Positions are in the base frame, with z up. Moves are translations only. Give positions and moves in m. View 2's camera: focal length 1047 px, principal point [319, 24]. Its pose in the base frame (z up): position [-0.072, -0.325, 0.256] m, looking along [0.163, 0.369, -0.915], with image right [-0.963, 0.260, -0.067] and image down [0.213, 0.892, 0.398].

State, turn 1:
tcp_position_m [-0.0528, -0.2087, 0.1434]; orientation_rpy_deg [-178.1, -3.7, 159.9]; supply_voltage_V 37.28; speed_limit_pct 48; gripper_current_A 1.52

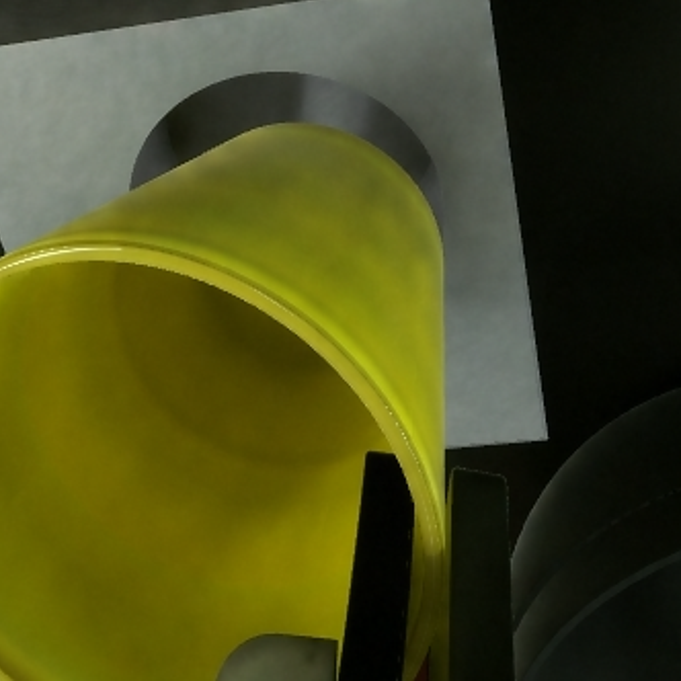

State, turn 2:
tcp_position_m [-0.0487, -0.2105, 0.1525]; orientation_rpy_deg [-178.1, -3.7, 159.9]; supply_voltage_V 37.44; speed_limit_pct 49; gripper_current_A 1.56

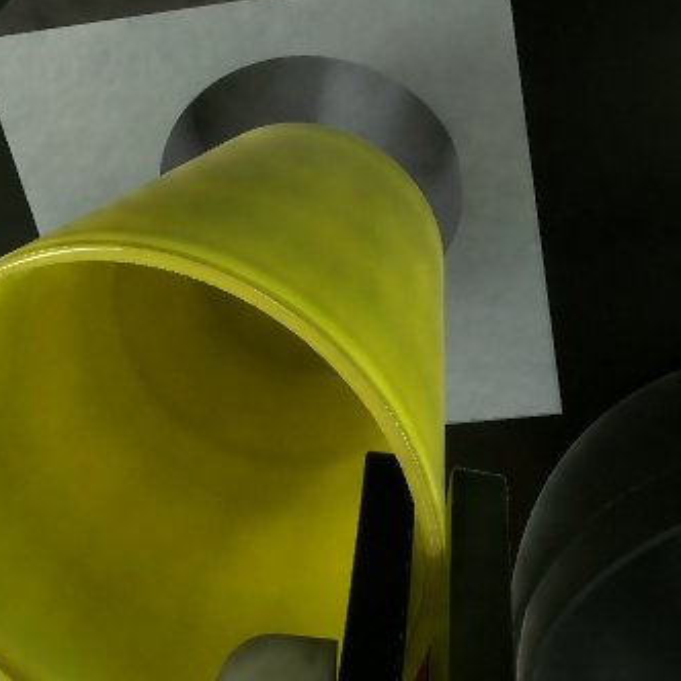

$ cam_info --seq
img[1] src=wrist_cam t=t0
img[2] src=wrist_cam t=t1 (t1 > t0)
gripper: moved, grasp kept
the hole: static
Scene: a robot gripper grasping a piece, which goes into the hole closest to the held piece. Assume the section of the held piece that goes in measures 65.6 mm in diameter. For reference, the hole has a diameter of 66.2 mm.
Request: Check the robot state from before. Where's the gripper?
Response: [-0.0487, -0.2105, 0.1525]

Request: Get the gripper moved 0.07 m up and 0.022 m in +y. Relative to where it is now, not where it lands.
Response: [0.0000, 0.0220, 0.0700]

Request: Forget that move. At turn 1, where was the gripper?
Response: [-0.0528, -0.2087, 0.1434]
